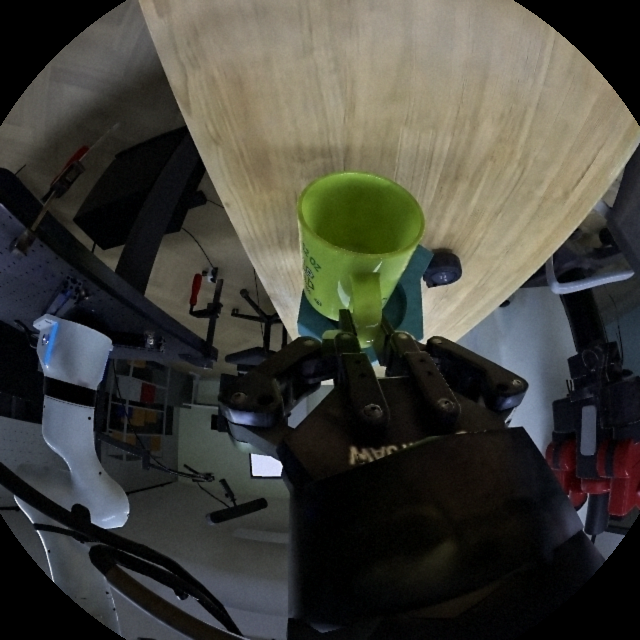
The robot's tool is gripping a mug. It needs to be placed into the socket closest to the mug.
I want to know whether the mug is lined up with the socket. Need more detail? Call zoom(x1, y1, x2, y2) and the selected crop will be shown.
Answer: zoom(240, 150, 470, 380)
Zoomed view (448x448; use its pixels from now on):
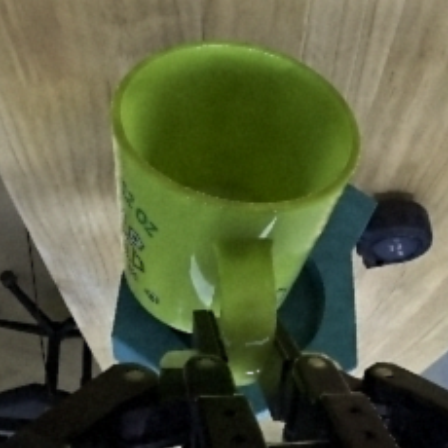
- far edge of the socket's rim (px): (263, 220)
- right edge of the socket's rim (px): (323, 314)
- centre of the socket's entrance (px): (243, 286)
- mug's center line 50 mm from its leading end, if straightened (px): (224, 194)
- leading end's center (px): (208, 257)
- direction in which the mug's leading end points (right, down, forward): [-0.02, 0.39, 0.92]
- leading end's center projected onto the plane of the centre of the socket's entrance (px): (205, 271)
